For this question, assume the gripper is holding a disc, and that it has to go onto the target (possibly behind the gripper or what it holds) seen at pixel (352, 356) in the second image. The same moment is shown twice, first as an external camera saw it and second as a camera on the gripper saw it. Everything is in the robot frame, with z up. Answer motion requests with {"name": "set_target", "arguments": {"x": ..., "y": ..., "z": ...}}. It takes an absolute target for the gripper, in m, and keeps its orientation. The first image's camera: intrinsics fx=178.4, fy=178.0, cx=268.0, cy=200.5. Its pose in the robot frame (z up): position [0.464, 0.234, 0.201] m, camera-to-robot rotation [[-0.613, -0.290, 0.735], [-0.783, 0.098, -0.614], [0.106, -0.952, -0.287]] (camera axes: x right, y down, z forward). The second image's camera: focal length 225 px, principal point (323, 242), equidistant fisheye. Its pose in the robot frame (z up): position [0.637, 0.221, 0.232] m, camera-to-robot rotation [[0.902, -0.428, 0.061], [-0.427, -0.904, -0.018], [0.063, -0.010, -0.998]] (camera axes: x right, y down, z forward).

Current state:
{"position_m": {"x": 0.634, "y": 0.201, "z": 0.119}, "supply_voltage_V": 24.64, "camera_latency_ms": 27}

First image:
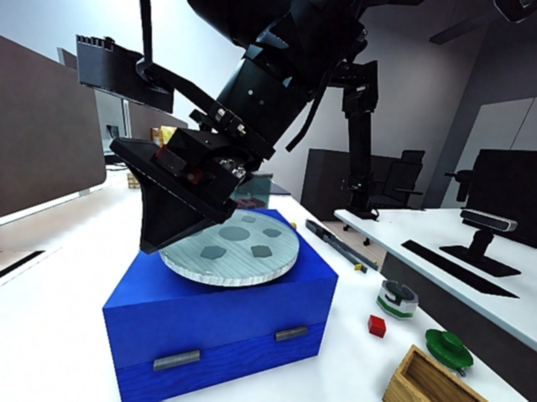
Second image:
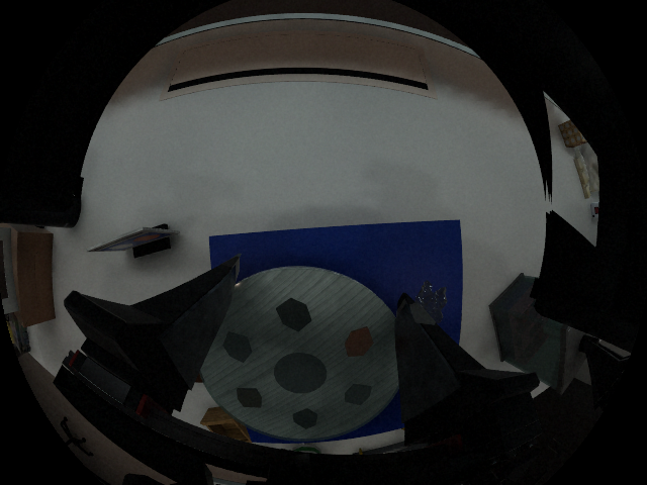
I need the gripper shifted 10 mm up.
{"name": "set_target", "arguments": {"x": 0.634, "y": 0.201, "z": 0.129}}
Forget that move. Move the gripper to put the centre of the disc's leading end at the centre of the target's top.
{"name": "set_target", "arguments": {"x": 0.664, "y": 0.187, "z": 0.107}}
